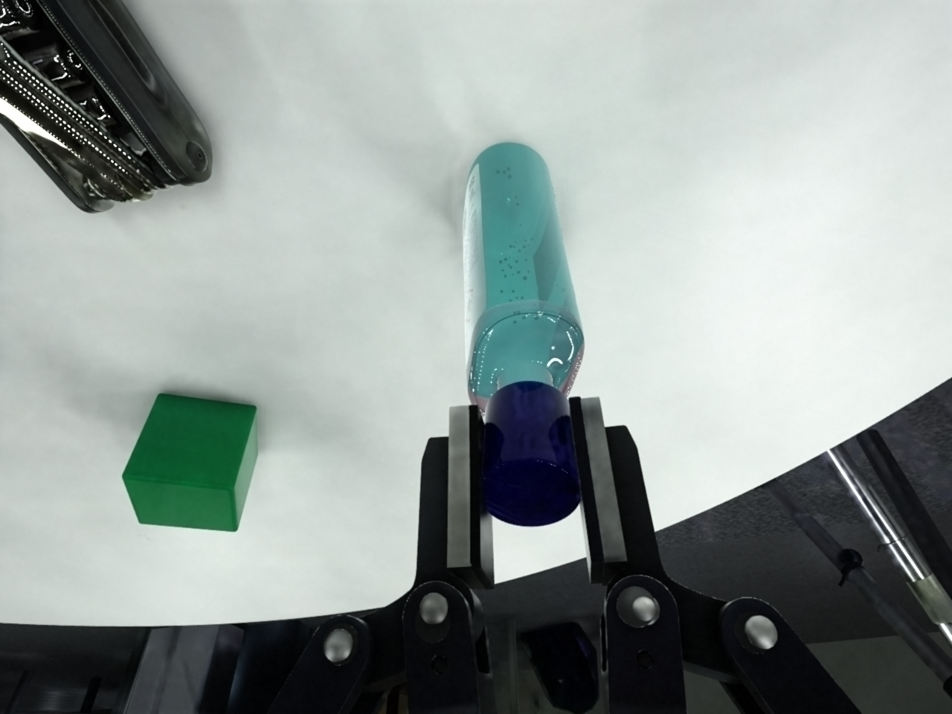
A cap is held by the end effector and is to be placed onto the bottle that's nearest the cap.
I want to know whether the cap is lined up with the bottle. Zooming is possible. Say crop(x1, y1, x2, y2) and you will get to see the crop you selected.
crop(400, 270, 710, 580)
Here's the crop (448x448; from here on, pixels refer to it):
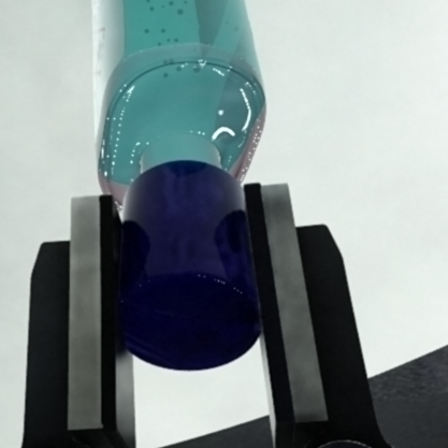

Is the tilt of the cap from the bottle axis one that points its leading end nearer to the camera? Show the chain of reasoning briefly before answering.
If it were straight, the cap would be seen about 54° from end-on
It's seen about 43° from end-on
Its rear end leans 54 - 43 = 11° nearer to the camera, so its leading end points further from the camera
Answer: No

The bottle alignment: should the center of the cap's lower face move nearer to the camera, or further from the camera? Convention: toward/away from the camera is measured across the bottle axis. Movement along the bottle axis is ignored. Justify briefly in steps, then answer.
Leading end at (185, 206), bottle at (179, 161)
Gap along the axis ≈ 12.4 mm
Pushed straight on, it lands at (179, 153)
Its miss has a component of 7.7 px nearer to the camera
Scale that way ≈ 3.35 px/mm
Offset = 7.7 / 3.35 = 2.3 mm
Answer: Further

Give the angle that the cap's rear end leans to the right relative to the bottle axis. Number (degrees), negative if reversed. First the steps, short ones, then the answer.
Leading end at (185, 206)
20 mm back along its center line: (186, 292)
If it were straight, that would be at (195, 307)
The difference has a component of 7.5 px to the left
At about 6.25 px/mm, that's 7.5 / 6.25 = 1.2 mm
Its rear end leans asin(1.2 / 20) = 3° that way, so its leading end points to the right
Answer: -3

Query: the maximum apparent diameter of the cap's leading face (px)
125

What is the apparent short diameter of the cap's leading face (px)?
92

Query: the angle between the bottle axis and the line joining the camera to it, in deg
51

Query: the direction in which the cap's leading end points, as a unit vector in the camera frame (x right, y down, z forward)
[0.06, -0.60, 0.80]
